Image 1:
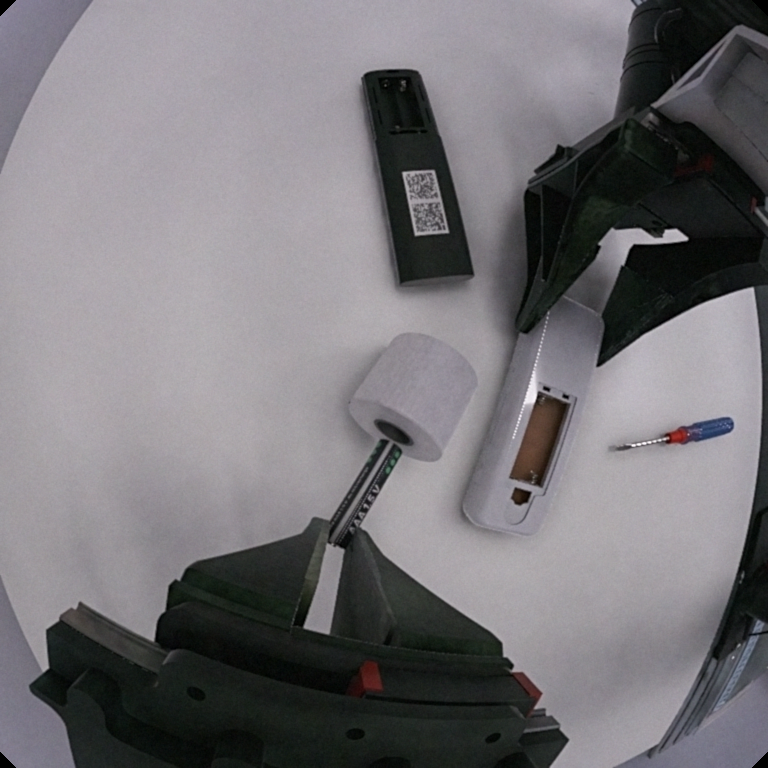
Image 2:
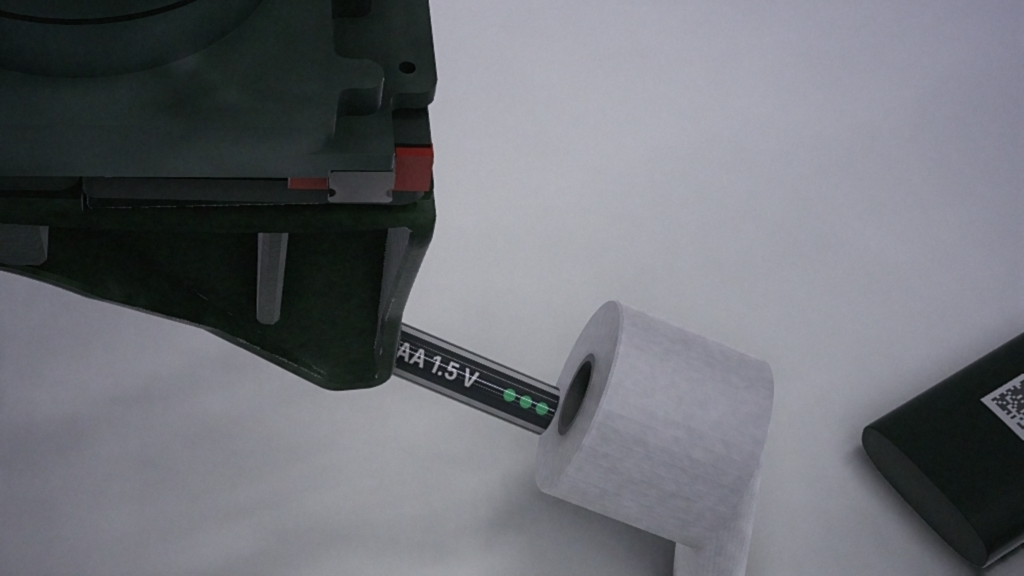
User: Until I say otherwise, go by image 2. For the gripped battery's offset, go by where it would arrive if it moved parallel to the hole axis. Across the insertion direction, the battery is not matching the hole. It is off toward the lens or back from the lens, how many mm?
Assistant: Back from the lens, 2.3 mm.
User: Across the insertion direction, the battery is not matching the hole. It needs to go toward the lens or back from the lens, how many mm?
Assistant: Toward the lens, 2.3 mm.
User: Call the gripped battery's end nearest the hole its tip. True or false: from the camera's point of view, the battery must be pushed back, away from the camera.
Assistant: False
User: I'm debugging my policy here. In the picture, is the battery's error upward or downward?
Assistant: Downward
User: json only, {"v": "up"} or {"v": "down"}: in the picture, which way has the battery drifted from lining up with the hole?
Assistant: {"v": "down"}
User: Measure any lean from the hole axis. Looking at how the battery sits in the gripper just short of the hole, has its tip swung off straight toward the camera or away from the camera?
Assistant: Its tip has swung 3° away from the camera.
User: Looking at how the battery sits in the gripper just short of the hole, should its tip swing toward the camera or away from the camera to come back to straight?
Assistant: Its tip should swing 3° toward the camera.
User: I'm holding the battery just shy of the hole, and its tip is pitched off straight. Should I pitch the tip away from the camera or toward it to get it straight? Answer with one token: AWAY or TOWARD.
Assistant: TOWARD
